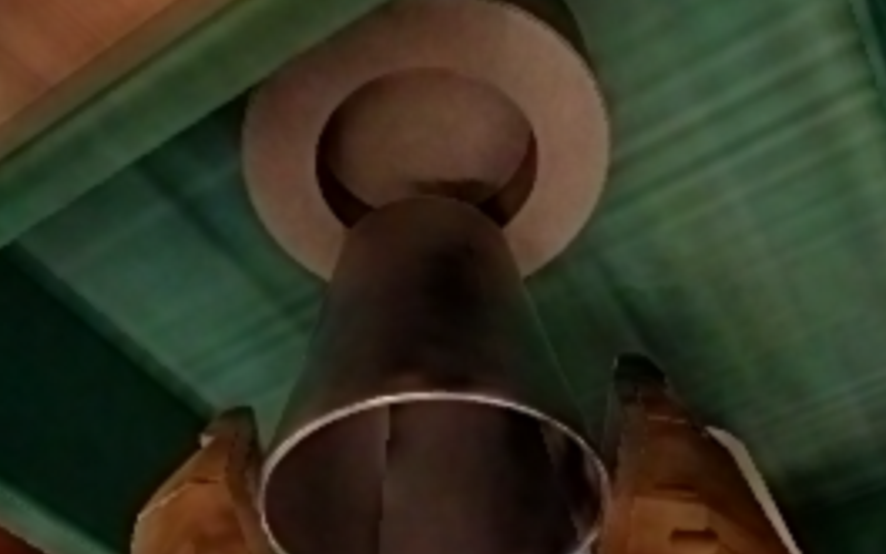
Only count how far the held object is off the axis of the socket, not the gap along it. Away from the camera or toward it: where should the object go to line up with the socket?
Toward it

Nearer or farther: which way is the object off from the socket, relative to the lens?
Farther

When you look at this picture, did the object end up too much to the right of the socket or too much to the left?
left
